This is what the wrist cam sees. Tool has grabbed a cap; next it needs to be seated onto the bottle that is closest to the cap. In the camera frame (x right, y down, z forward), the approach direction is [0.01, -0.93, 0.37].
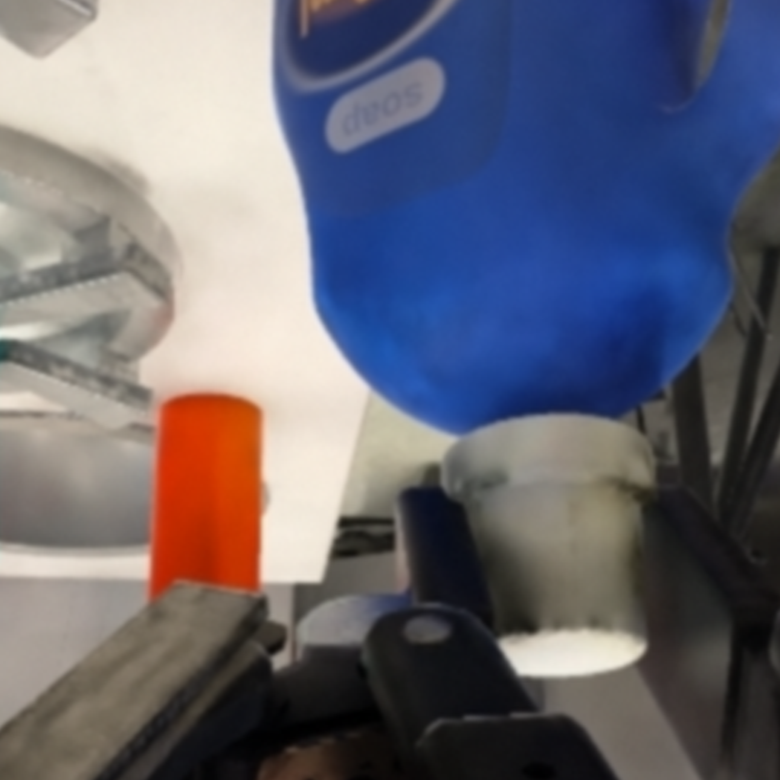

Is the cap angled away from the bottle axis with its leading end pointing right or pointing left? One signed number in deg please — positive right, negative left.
-1
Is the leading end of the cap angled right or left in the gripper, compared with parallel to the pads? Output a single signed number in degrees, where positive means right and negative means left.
1
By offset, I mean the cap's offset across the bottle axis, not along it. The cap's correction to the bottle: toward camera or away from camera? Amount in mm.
Away from camera, 1.9 mm.
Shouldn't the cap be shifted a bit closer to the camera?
No
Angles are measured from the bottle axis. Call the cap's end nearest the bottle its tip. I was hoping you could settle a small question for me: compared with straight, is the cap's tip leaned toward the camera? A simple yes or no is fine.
No
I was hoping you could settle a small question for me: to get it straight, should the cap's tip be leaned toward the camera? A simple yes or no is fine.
Yes
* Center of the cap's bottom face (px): (544, 458)
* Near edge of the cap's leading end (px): (541, 412)
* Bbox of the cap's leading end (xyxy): [440, 412, 650, 498]
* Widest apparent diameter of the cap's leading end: 211 px
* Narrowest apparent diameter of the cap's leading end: 85 px
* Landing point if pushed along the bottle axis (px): (542, 424)
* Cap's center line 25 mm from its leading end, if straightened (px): (557, 660)
